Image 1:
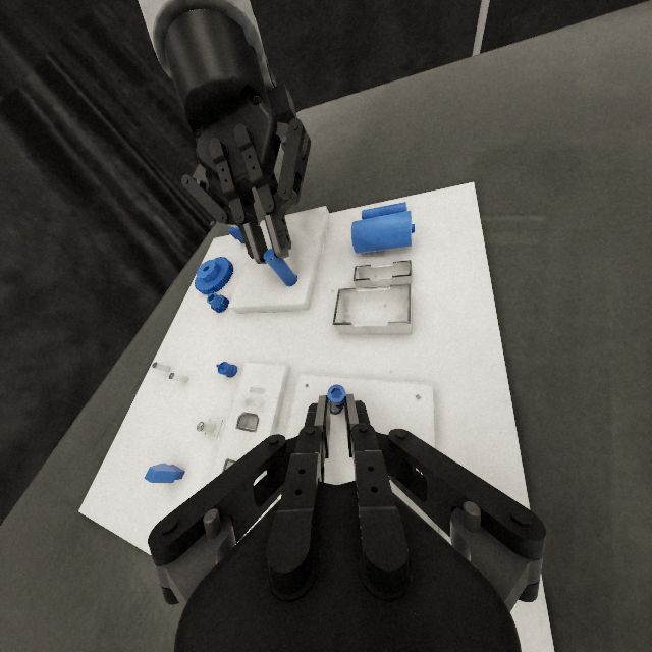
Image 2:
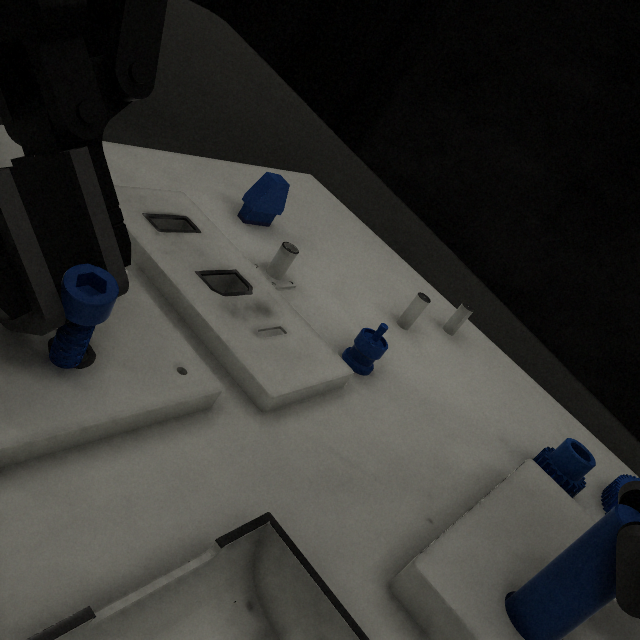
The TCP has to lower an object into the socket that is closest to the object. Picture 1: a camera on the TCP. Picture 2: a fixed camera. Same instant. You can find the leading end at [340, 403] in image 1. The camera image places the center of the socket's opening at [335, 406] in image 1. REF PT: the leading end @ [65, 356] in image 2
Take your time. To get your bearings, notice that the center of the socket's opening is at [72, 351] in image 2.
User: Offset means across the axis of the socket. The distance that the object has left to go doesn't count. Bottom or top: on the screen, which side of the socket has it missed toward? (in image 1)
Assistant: top

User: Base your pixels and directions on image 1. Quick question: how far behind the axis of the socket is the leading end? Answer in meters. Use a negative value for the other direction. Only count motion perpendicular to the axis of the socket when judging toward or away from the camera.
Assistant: -0.0029

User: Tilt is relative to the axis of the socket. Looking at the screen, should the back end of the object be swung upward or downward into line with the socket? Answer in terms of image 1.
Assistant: downward

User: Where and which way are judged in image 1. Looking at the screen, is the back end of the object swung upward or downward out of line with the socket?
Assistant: upward

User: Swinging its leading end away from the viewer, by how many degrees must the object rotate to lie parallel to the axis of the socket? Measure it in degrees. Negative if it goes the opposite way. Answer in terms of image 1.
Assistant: -8.2

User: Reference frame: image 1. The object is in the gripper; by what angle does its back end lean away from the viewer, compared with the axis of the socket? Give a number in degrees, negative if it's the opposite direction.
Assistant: -8.2
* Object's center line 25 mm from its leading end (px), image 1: [336, 394]
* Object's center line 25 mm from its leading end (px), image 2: [89, 293]
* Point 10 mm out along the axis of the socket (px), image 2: [85, 323]
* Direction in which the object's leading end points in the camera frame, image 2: [-0.47, 0.63, 0.62]
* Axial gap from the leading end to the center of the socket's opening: 0.0012 m
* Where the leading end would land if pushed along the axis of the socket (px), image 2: [64, 359]
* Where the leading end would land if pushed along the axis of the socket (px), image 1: [340, 403]

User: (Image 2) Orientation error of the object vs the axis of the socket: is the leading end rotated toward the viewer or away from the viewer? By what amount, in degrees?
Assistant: Away, 11.8 degrees

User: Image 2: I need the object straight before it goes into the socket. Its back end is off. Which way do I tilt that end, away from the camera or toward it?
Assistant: Away from the camera.
